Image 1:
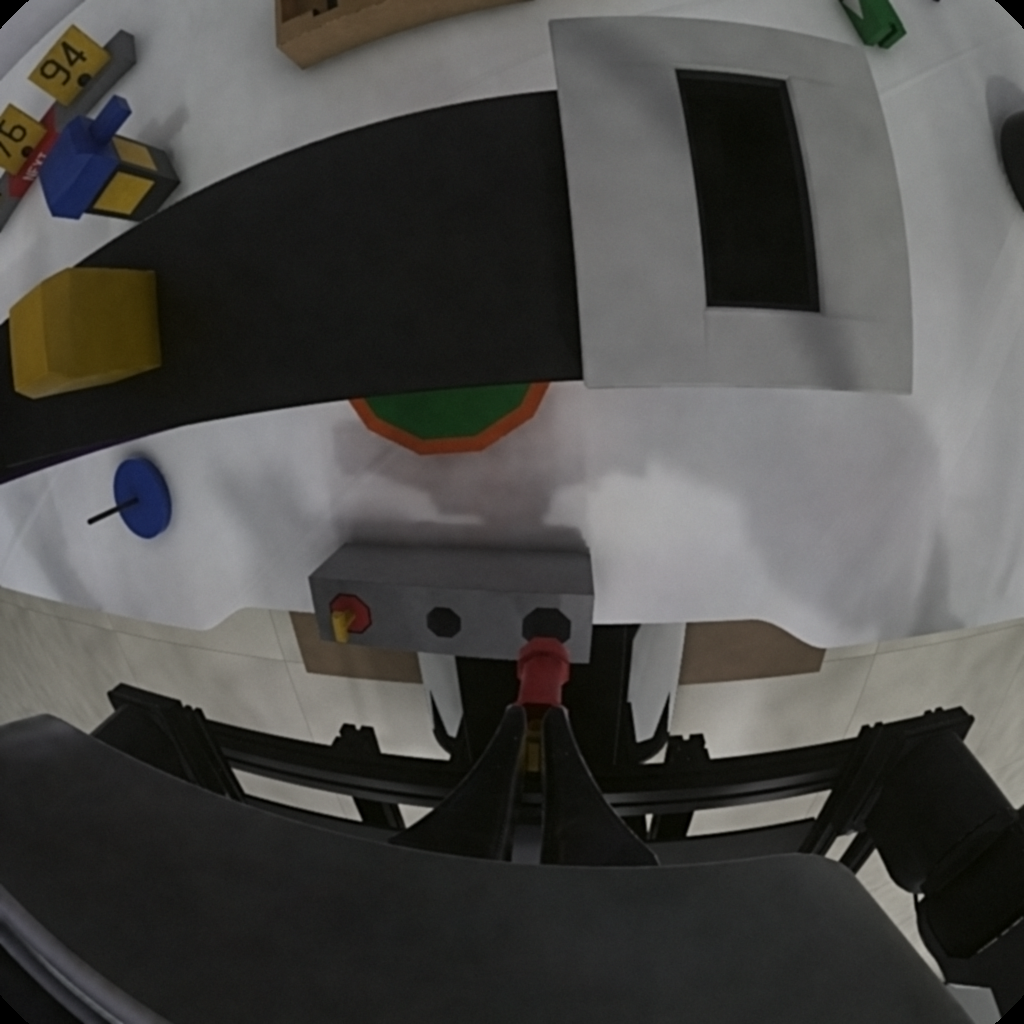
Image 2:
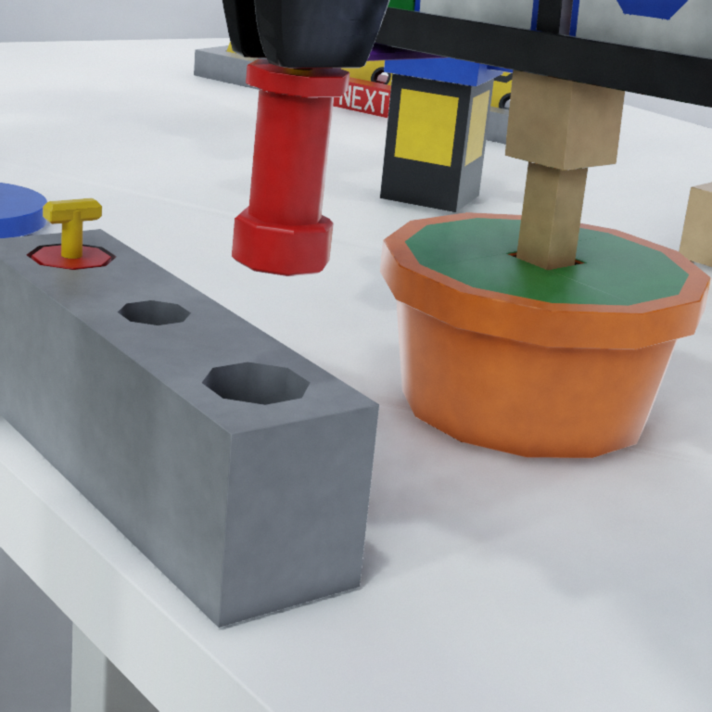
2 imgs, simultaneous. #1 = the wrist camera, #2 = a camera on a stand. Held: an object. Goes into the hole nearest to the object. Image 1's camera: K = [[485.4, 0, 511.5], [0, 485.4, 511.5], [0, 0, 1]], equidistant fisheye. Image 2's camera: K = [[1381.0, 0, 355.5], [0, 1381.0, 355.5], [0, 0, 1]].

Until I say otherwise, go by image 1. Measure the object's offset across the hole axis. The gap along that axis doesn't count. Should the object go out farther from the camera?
Yes
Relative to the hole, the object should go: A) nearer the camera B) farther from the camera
B
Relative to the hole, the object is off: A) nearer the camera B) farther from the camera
A
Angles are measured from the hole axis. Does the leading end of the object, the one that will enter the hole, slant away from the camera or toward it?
away
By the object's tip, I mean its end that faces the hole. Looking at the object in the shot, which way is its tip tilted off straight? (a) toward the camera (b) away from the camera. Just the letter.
b
